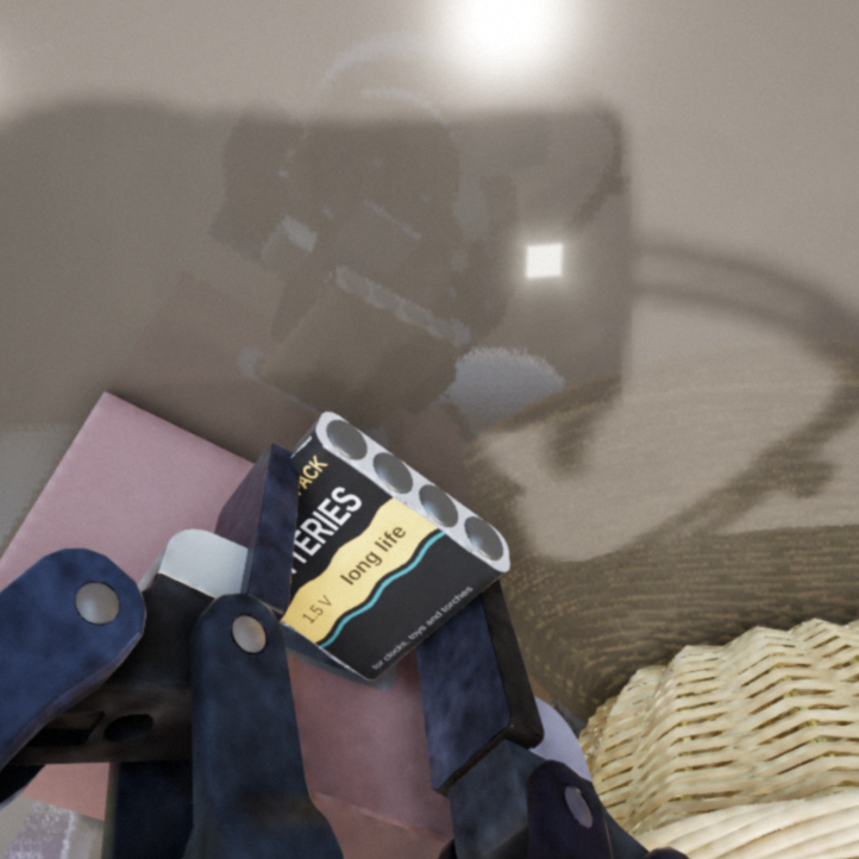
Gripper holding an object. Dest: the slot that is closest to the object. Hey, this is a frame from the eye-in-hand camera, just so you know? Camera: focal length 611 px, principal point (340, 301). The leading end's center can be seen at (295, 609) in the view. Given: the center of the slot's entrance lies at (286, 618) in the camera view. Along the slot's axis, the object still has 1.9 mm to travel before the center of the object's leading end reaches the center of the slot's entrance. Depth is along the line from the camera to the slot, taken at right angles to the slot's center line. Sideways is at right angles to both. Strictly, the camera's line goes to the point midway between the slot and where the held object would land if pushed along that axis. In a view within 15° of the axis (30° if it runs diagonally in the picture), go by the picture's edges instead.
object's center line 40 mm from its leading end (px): (408, 497)
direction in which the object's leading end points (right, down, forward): [-0.56, 0.73, 0.39]
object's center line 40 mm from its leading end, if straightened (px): (403, 499)
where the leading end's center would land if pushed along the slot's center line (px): (290, 613)

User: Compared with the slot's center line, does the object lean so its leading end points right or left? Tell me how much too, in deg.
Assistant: left, 1°

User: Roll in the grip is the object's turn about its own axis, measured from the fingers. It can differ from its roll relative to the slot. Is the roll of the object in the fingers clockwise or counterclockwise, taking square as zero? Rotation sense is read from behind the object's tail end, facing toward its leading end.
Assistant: clockwise

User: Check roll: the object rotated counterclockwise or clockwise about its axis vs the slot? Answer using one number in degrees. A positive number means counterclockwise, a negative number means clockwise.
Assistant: -12

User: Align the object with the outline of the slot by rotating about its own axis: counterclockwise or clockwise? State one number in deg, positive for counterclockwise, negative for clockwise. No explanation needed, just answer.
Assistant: +12

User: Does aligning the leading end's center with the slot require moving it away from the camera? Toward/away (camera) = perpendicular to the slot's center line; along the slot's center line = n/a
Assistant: no

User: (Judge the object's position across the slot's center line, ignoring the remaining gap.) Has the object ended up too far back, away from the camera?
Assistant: Yes

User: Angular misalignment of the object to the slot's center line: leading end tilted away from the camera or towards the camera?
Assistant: towards

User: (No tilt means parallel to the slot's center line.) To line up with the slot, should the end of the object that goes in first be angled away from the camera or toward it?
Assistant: away
